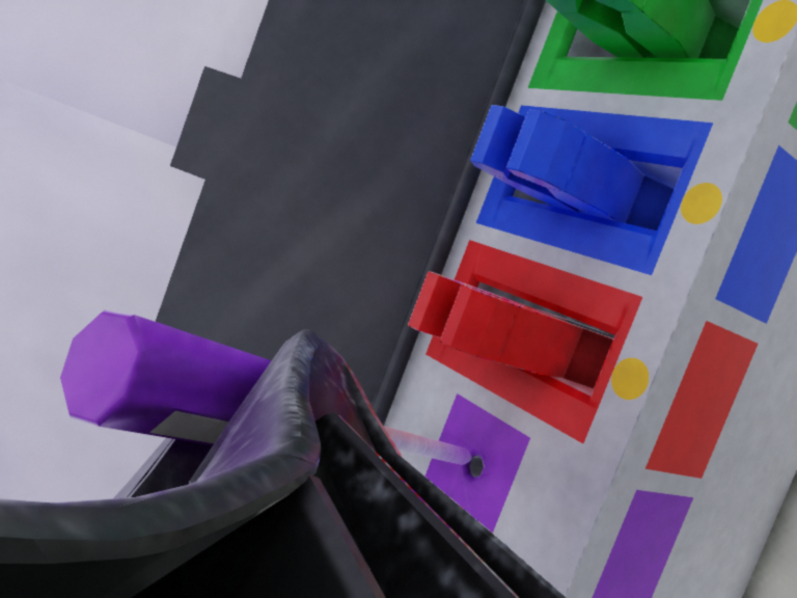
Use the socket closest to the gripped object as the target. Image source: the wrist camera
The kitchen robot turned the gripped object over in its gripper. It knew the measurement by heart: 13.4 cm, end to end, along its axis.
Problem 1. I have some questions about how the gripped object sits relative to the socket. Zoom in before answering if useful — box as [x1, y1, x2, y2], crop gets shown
[390, 370, 520, 500]
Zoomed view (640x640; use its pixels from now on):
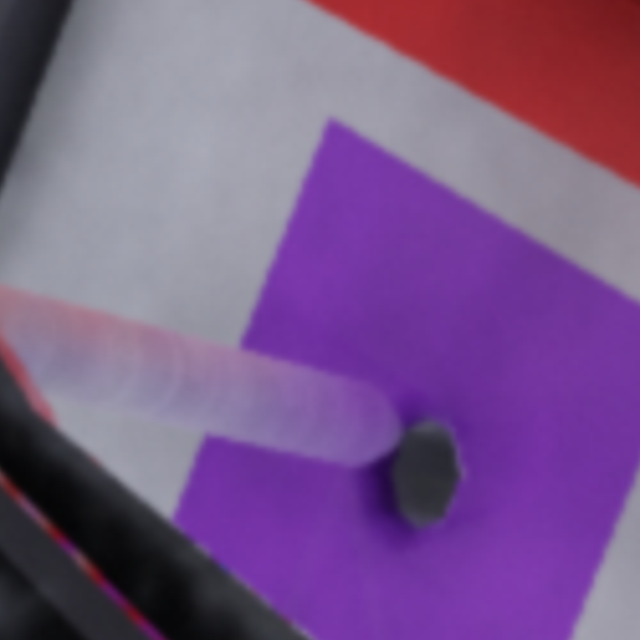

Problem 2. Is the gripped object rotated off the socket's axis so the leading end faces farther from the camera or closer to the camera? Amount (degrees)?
farther, 19.3 degrees

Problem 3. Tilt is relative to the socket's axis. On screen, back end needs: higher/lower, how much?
Lower, 2.2°

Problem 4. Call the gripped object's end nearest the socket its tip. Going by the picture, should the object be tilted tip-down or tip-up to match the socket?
tip-up

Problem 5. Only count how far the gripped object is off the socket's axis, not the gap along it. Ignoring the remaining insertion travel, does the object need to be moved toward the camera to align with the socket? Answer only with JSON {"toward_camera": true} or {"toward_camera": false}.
{"toward_camera": false}

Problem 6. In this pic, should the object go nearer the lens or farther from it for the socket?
Farther

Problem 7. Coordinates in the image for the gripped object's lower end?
(383, 430)

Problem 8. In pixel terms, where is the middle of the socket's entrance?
(400, 470)

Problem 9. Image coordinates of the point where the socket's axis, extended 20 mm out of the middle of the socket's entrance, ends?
(164, 437)

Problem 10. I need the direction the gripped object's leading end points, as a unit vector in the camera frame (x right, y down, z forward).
[0.49, 0.28, 0.82]

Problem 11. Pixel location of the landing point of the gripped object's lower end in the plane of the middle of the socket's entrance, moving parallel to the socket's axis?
(426, 437)
